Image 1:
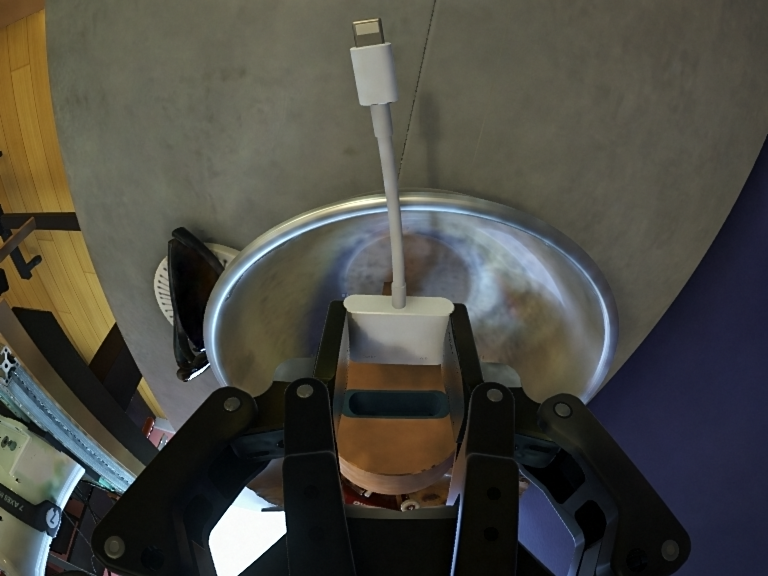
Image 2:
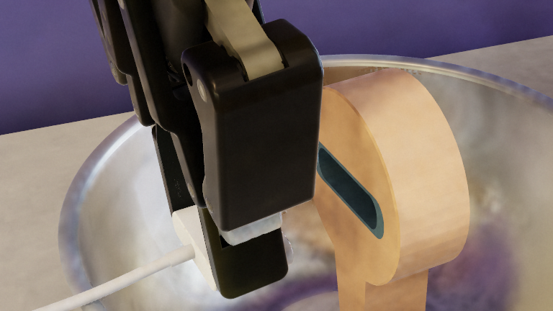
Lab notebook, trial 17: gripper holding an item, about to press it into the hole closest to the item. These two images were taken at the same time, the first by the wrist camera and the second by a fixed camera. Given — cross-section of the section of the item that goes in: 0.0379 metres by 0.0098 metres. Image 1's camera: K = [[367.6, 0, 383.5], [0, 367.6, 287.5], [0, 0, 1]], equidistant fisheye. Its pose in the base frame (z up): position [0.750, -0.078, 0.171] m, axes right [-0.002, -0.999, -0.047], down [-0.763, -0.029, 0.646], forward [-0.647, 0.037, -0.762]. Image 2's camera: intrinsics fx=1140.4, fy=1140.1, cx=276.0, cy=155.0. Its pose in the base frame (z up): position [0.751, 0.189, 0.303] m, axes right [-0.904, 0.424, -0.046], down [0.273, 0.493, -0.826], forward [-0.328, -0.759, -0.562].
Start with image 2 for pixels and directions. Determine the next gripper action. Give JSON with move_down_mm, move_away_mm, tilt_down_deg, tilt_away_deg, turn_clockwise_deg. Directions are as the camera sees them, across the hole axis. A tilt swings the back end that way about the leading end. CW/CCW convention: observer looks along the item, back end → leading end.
{"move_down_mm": -3.9, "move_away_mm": -3.0, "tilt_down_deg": 1, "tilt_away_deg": 0, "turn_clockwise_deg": -1}

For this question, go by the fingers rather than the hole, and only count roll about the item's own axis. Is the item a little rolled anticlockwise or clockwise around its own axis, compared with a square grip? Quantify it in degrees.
Clockwise, 1 deg
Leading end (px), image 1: (396, 356)
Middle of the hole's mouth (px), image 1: (394, 404)
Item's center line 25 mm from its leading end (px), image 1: (398, 311)
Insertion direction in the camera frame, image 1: [0.00, 0.76, 0.65]
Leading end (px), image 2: (271, 224)
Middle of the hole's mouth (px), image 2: (346, 187)
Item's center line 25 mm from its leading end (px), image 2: (198, 245)
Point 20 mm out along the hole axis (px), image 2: (291, 205)
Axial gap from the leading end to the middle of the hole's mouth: 27.4 mm
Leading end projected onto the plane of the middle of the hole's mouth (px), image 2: (346, 199)
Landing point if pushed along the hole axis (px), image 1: (394, 394)

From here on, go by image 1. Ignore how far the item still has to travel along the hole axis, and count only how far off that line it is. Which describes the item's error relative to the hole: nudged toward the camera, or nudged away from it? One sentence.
It's nudged away from the camera.

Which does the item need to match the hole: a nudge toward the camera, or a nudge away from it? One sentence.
It needs a nudge toward the camera.
